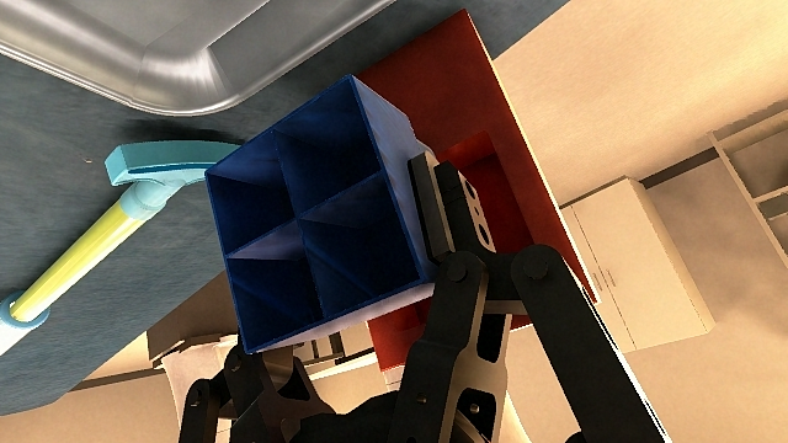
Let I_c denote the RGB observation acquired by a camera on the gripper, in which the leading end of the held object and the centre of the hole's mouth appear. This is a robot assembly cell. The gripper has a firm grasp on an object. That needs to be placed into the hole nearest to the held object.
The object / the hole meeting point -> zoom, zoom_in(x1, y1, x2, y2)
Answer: zoom_in(210, 13, 640, 443)
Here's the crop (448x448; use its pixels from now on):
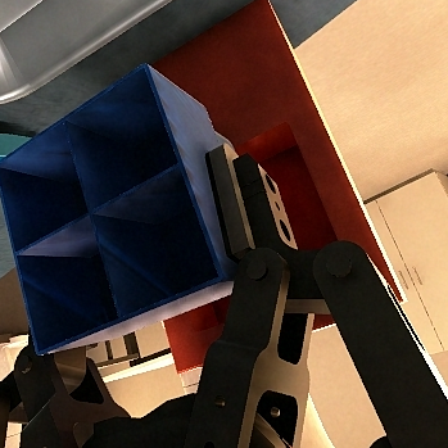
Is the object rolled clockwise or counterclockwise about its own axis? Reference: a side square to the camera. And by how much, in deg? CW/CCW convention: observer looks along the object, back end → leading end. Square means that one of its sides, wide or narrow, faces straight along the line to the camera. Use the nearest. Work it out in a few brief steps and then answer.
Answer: Across its leading end, its midline runs from (164, 163) to (212, 301)
Square to the camera, that would run from (199, 155) to (174, 304)
So it's rolled about 32° counterclockwise
Answer: counterclockwise, 32°
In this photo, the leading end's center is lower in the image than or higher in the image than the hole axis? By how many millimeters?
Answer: lower, 7.8 mm
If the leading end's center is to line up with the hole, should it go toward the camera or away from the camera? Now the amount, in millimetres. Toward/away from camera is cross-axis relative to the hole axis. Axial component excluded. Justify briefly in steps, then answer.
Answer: Leading end at (187, 229), hole at (240, 227)
Gap along the axis ≈ 7.6 mm
Pushed straight in, it lands at (195, 232)
Its miss has a component of 41.2 px away from the camera
Scale that way ≈ 2.25 px/mm
Offset = 41.2 / 2.25 = 18.3 mm
Answer: toward, 18.3 mm
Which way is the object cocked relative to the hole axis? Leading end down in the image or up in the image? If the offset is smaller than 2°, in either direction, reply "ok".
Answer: up
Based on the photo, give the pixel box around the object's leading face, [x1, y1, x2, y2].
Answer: [109, 128, 283, 326]
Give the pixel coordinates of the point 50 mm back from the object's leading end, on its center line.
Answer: (110, 216)
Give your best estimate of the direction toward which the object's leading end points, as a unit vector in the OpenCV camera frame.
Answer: [0.45, 0.10, 0.88]
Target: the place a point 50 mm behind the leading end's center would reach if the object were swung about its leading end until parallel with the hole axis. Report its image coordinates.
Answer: (111, 205)
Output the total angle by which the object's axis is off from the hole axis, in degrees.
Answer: 4°
